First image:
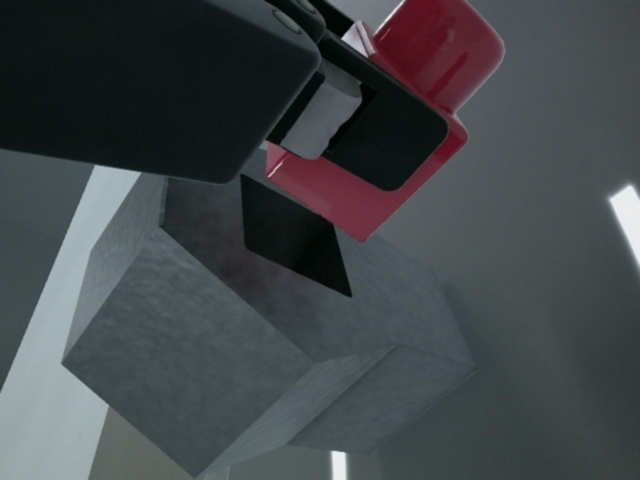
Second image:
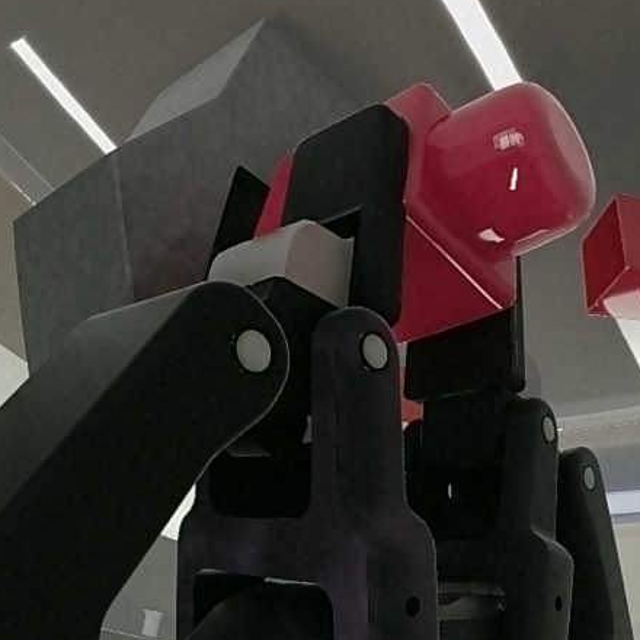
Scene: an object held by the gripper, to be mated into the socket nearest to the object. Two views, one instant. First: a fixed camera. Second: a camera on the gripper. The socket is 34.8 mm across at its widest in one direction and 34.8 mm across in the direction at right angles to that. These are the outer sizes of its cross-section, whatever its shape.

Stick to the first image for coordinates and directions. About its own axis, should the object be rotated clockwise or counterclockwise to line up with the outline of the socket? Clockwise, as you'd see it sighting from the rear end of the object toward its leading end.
counterclockwise
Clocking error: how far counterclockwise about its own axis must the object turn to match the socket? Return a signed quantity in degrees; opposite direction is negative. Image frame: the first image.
+7
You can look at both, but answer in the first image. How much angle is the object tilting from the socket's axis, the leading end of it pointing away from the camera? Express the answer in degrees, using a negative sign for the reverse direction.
-1
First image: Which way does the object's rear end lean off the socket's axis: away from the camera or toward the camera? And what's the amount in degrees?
away, 1°
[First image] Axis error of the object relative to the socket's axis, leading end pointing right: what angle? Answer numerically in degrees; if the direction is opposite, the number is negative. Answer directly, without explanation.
-3
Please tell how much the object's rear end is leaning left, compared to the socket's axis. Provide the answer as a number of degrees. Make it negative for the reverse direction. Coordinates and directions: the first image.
-3
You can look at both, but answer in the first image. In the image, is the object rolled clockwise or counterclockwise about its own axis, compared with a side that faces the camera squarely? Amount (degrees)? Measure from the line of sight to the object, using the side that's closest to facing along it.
counterclockwise, 21°
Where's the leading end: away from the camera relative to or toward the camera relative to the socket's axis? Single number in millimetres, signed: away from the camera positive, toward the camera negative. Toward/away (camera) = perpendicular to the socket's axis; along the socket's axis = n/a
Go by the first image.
+0.1
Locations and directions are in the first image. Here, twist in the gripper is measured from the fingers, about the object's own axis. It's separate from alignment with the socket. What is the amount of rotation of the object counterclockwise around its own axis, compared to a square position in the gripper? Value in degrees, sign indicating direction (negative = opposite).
-10
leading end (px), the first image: (313, 182)
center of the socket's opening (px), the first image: (294, 233)
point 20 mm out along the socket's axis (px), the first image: (338, 182)
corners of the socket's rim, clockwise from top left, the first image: (239, 172), (332, 222), (353, 299), (244, 248)
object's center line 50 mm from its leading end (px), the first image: (451, 33)
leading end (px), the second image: (315, 258)
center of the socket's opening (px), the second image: (277, 264)
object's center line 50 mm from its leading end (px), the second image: (534, 160)
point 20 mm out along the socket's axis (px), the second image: (343, 239)
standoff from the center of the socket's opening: 15.3 mm
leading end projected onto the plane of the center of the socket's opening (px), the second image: (265, 276)
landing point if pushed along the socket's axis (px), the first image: (280, 221)
